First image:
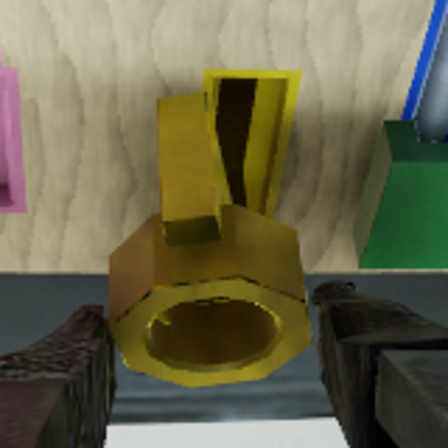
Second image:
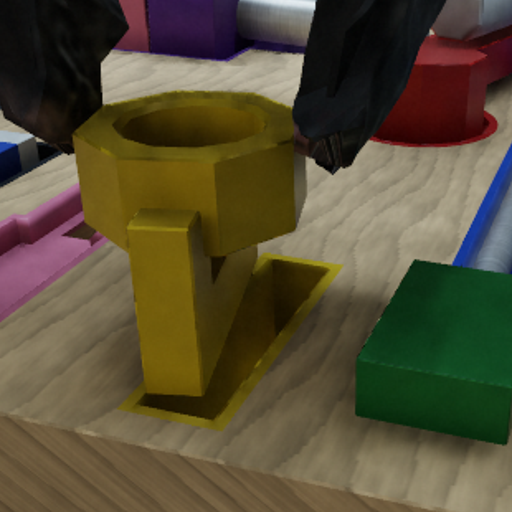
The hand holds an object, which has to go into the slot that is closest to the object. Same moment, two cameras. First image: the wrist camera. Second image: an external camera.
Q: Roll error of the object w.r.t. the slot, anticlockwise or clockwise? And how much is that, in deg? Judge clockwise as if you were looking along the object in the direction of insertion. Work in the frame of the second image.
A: Anticlockwise, 14°

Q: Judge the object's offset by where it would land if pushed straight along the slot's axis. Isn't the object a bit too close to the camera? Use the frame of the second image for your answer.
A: No

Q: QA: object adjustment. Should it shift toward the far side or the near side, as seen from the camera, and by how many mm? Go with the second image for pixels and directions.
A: Near side, 2.1 mm

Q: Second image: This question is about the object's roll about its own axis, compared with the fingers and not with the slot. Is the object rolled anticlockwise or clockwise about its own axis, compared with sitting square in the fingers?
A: Anticlockwise
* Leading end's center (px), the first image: (202, 177)
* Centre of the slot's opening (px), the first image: (237, 172)
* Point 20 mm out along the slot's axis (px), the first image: (248, 282)
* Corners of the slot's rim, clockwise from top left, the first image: (217, 78), (286, 80), (254, 250), (196, 250)
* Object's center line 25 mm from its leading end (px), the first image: (211, 318)
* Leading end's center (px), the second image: (209, 317)
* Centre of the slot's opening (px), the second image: (246, 327)
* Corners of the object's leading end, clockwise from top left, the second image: (213, 256), (258, 258), (204, 397), (145, 395)
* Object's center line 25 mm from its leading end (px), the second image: (195, 144)
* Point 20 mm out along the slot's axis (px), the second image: (239, 191)
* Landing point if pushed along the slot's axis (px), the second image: (209, 321)
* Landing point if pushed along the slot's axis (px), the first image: (202, 173)
